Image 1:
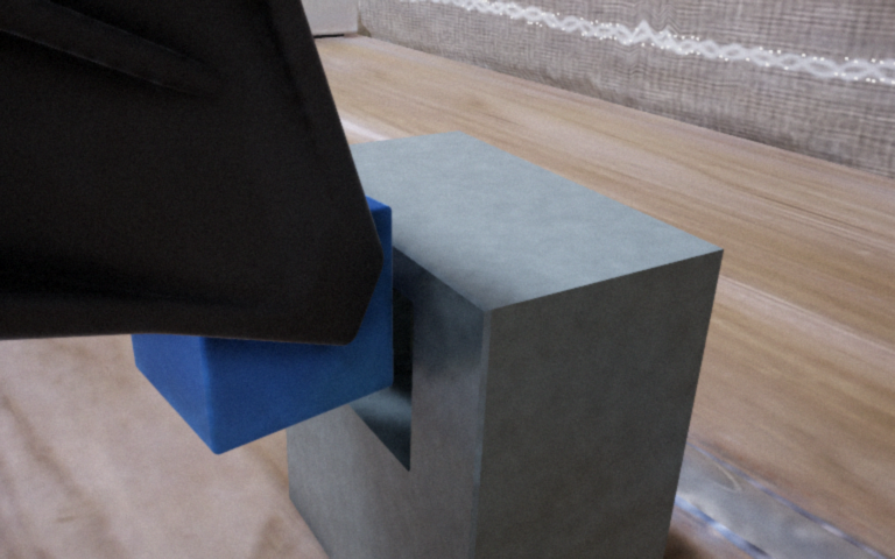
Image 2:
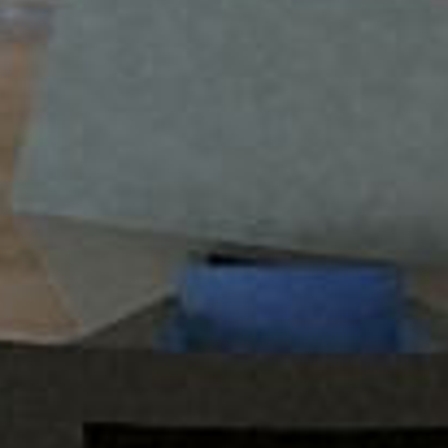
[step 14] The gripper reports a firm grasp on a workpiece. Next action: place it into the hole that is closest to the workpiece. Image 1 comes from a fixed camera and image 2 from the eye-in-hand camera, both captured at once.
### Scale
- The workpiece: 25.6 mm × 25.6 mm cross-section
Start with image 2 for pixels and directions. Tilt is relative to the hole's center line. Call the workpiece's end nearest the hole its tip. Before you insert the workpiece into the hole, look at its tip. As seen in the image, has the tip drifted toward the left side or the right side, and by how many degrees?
The left side, 7 degrees

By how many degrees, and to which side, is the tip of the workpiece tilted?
7° to the left

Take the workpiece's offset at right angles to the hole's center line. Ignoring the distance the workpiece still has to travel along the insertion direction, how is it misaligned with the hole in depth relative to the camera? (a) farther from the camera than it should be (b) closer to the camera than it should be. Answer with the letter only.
b

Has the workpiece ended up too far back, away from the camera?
No
